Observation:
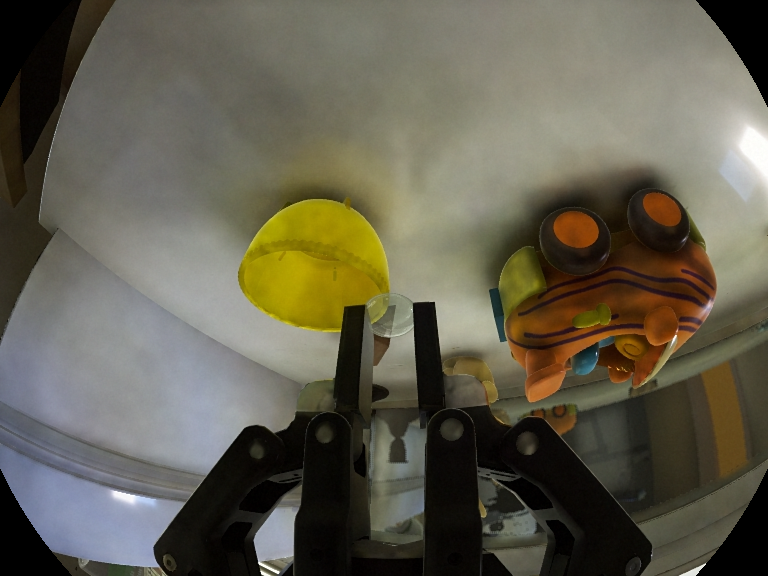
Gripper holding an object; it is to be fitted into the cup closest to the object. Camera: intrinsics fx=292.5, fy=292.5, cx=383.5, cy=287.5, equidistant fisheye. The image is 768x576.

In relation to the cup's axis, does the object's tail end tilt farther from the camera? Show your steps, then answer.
If it were straight, the object would be seen about 60° from end-on
It's seen about 44° from end-on
Its tail end leans 60 - 44 = 16° closer to the camera, so its leading end points farther from the camera
=> no
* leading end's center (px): (390, 311)
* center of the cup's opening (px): (311, 298)
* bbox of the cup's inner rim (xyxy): [243, 251, 382, 330]
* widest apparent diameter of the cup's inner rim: 141 px
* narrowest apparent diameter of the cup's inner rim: 74 px
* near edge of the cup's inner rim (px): (307, 252)
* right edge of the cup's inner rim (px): (381, 307)
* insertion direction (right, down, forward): [0.05, -0.83, 0.56]
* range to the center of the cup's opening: 11.0 cm
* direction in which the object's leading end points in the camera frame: [0.03, -0.64, 0.77]
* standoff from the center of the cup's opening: 3.7 mm
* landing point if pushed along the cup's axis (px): (390, 302)
